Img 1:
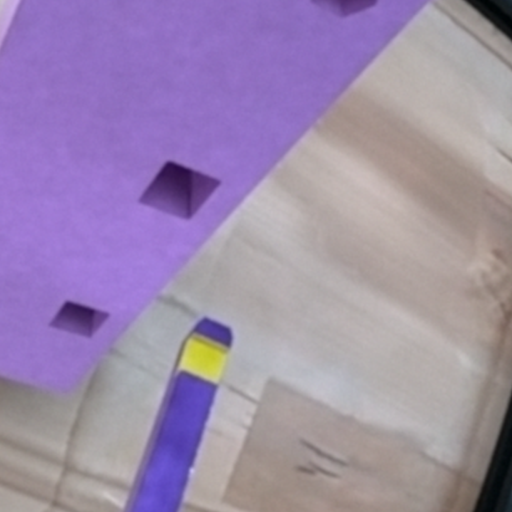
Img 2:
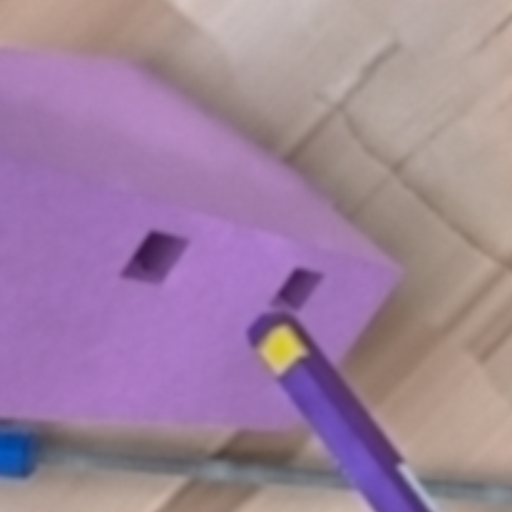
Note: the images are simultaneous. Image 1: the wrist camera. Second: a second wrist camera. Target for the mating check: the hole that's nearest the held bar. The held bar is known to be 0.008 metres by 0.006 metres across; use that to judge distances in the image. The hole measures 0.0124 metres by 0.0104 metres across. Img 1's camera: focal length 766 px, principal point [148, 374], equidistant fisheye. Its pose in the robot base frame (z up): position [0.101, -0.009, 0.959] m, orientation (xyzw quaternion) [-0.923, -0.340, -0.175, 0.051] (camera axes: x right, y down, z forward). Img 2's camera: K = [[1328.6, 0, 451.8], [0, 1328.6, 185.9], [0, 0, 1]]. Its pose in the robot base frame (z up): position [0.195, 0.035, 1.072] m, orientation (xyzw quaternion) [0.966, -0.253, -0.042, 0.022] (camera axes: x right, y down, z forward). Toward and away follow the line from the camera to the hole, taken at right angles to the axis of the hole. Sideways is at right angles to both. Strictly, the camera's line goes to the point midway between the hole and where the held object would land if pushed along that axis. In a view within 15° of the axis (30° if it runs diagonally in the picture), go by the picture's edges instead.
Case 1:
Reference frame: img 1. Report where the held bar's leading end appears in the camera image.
[210, 329]
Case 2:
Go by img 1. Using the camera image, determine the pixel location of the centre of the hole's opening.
[178, 191]
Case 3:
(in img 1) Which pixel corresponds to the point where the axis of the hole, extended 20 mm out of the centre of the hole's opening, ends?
[171, 287]
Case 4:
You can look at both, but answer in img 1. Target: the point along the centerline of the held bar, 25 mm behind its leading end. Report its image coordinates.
[160, 479]
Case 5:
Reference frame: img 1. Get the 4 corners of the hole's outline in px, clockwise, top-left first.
[167, 159], [223, 181], [188, 221], [136, 202]
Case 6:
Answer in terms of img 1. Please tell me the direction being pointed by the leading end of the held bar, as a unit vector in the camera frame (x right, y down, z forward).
[0.31, -0.85, 0.43]
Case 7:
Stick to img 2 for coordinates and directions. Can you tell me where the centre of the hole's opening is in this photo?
[156, 257]
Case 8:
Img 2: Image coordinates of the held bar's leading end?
[264, 319]
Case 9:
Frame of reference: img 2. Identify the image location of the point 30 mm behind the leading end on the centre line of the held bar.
[370, 460]
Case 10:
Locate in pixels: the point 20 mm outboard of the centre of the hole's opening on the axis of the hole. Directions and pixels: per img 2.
[225, 325]
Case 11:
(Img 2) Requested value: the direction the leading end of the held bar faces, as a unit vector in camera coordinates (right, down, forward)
[-0.61, -0.73, 0.31]
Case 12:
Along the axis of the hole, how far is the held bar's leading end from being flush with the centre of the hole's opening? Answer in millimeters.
26.7 mm
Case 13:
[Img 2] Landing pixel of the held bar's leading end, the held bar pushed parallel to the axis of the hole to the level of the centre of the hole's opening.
[168, 228]
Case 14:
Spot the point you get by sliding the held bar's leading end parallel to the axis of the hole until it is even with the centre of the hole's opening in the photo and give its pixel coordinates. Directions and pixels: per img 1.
[216, 197]
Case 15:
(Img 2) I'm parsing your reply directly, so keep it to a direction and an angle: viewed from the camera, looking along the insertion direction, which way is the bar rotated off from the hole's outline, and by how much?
counterclockwise 9°
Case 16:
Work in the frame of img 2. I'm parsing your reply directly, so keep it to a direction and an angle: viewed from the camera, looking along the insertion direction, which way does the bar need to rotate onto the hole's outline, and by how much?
clockwise 9°
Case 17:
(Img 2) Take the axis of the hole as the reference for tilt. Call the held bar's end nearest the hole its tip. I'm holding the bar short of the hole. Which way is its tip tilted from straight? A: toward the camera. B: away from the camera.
A
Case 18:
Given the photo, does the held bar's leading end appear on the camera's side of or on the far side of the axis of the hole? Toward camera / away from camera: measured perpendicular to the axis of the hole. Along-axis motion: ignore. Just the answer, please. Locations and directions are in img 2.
Camera's side
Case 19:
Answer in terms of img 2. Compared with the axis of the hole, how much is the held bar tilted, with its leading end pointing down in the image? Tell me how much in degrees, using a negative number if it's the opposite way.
-9
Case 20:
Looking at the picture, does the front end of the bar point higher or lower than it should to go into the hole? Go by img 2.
higher
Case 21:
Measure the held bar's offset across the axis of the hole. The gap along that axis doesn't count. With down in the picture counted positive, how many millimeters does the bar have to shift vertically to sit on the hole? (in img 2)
5.2 mm
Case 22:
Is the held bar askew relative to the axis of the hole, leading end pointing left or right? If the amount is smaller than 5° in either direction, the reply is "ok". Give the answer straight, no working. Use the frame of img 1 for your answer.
Right
